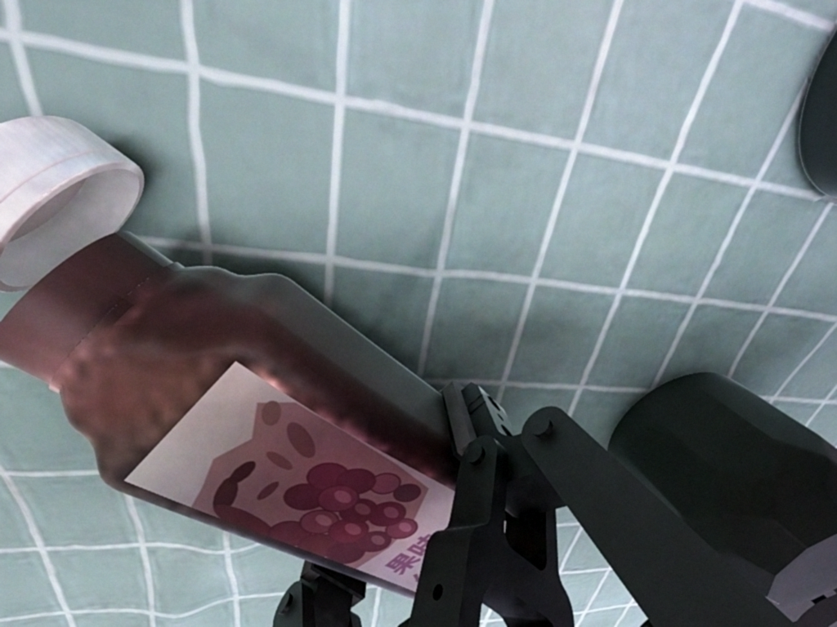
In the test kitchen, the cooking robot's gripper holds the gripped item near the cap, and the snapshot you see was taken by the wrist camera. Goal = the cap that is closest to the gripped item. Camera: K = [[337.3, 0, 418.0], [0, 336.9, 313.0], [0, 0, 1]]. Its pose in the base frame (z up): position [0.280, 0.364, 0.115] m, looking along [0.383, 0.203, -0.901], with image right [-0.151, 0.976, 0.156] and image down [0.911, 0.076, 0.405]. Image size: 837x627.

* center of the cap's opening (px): (78, 227)
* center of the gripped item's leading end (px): (71, 290)
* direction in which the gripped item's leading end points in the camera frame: [-0.69, -0.60, -0.41]
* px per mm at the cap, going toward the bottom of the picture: 4.5
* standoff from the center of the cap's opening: 9.6 mm
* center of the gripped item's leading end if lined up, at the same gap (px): (120, 253)
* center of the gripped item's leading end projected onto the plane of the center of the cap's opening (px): (22, 262)
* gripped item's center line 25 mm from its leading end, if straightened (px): (178, 350)
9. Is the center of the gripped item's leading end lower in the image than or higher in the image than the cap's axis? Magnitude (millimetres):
12.7 mm lower
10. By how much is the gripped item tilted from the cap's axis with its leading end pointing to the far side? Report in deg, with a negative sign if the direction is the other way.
-1
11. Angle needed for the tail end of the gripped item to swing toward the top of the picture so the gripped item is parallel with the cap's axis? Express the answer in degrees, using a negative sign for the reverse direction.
0
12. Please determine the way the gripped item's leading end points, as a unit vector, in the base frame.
[-0.60, -0.80, 0.02]
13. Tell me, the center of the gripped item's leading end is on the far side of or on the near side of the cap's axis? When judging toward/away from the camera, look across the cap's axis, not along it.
near side
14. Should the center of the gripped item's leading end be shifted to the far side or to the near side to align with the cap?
far side
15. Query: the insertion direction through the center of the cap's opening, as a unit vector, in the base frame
[-0.59, -0.81, 0.00]
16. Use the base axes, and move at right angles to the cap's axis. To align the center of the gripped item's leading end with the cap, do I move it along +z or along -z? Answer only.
-z
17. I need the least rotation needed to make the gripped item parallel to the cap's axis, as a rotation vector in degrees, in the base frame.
[1, -1, 1]
